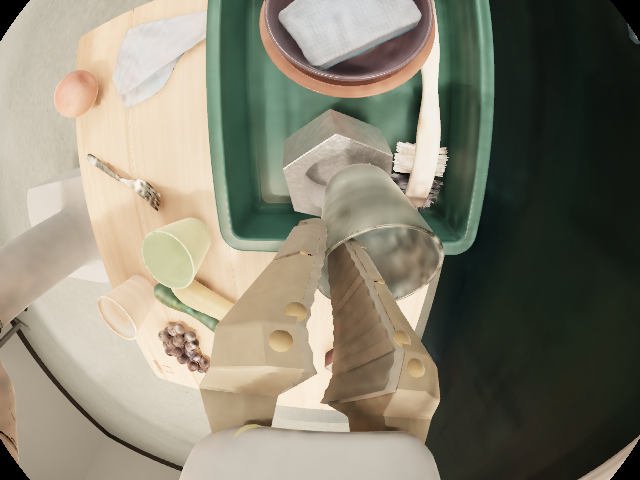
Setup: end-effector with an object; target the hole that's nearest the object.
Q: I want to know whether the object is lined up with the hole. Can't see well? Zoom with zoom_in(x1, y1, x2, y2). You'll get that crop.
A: zoom_in(260, 50, 520, 310)
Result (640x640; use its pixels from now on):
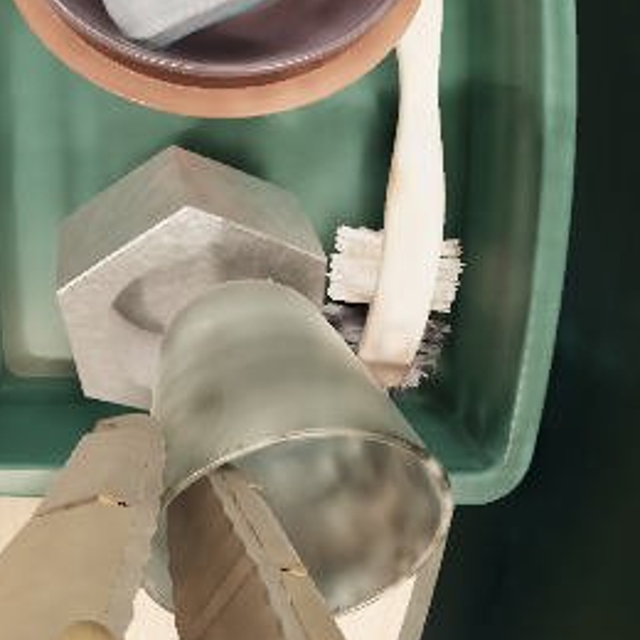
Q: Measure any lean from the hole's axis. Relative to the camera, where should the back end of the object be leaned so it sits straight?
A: Away from the camera
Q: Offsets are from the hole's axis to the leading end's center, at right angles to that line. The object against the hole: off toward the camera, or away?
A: toward the camera
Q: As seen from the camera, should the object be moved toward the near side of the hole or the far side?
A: far
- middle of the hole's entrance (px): (197, 332)
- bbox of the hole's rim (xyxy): [104, 256, 289, 394]
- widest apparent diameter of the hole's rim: 186 px
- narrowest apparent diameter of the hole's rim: 137 px
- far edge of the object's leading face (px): (255, 410)
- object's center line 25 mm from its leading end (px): (257, 399)
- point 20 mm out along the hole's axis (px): (205, 373)
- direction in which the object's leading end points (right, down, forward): [-0.06, -0.72, 0.69]
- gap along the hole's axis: 17.3 mm
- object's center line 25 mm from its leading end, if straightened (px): (257, 407)
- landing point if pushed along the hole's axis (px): (234, 315)
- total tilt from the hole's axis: 8°
